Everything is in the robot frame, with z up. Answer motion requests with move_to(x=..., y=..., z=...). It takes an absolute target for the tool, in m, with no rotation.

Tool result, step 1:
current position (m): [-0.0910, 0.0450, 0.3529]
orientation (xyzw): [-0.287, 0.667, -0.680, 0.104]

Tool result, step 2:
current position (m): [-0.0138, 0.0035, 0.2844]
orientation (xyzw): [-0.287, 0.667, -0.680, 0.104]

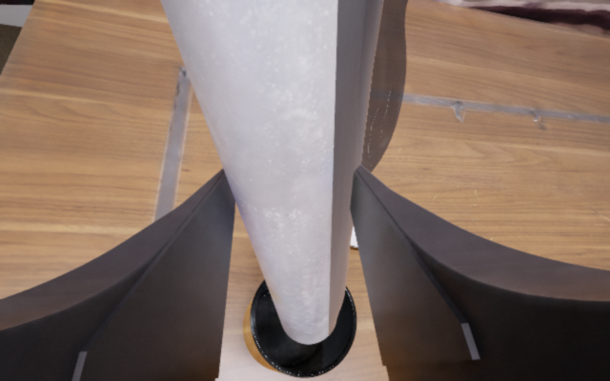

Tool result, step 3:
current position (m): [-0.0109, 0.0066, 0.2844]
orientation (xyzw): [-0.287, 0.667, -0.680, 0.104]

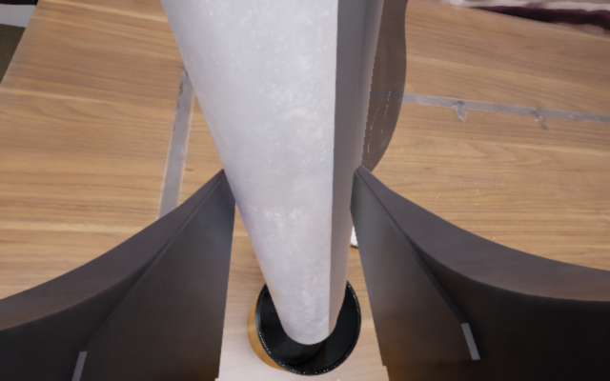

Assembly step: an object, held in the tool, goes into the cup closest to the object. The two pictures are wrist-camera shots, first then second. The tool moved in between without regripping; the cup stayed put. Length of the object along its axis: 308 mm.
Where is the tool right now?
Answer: [-0.0109, 0.0066, 0.2844]
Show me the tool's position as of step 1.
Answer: [-0.0910, 0.0450, 0.3529]
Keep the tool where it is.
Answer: move_to(x=-0.0109, y=0.0066, z=0.2844)
